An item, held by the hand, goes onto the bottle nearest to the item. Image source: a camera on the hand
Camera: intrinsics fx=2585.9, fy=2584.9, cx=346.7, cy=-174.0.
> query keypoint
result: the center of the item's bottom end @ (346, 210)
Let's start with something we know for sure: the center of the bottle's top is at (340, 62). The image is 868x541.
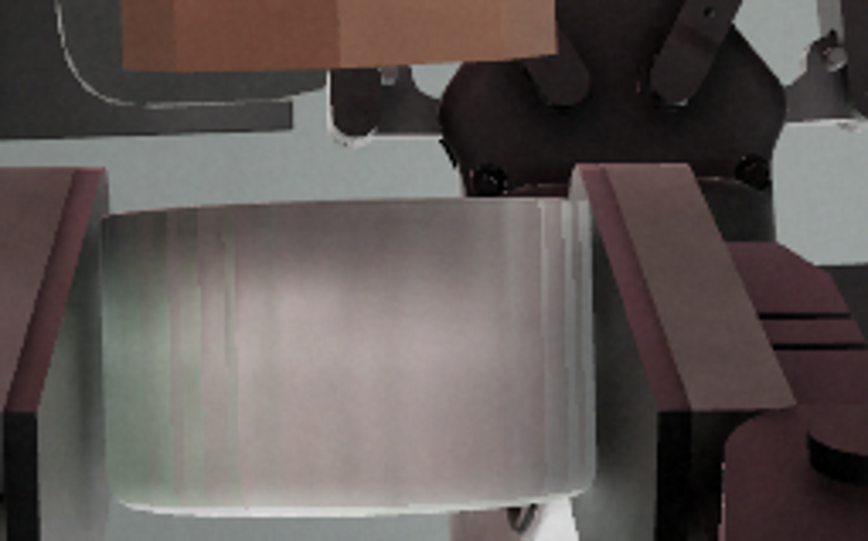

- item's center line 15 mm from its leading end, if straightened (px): (354, 470)
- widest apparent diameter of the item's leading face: 492 px
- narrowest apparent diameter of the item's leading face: 21 px
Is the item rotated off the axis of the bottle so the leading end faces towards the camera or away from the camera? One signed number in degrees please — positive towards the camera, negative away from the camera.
-7
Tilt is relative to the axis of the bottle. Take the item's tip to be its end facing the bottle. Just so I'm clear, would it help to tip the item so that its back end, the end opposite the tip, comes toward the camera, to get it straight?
No
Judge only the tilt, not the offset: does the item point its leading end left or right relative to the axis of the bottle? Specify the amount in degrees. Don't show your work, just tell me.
0°
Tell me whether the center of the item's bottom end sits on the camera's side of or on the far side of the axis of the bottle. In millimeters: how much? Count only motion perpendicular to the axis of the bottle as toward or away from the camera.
Unclear from this view: somewhere between 3 mm to the far side and 29 mm to the far side. I'd look again from closer, or from another side.
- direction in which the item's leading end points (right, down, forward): [-0.03, -0.98, 0.19]
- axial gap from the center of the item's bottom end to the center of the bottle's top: 9 mm
